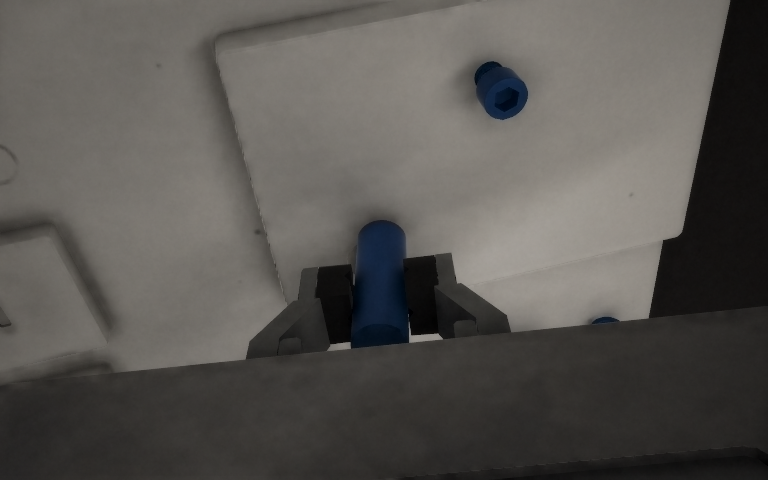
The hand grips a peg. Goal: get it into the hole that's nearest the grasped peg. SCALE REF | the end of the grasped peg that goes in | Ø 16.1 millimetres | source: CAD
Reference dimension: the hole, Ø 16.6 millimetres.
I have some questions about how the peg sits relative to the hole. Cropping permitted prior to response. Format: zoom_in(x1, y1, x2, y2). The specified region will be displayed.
zoom_in(310, 130, 530, 350)
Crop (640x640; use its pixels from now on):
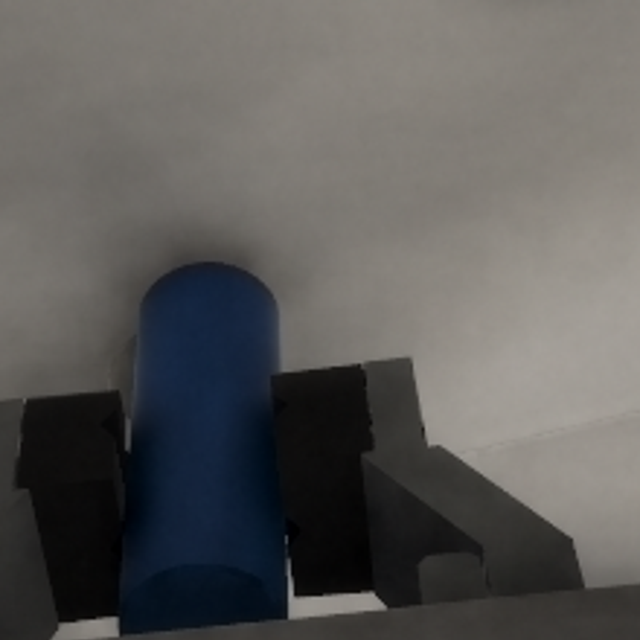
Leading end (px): (209,318)
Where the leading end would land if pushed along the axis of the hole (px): (202,299)
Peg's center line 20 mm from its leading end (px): (207,427)
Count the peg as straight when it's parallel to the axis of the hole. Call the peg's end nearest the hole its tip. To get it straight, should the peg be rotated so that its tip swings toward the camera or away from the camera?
Toward the camera
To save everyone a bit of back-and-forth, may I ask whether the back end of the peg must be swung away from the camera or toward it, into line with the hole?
Away
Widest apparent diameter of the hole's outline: 142 px
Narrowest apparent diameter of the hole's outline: 107 px
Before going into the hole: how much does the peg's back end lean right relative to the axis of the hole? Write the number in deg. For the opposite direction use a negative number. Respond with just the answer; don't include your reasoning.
-11
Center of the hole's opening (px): (178,375)
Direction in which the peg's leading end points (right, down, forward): [0.01, -0.58, 0.82]
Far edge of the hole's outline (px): (195,425)
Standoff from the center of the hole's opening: 3.5 mm
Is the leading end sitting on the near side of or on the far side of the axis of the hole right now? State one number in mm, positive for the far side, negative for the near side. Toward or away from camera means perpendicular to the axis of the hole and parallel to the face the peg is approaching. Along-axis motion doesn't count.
-9.7
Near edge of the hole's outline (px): (161,322)
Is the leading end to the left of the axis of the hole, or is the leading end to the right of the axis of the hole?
Right
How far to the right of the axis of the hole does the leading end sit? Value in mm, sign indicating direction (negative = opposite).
5.4
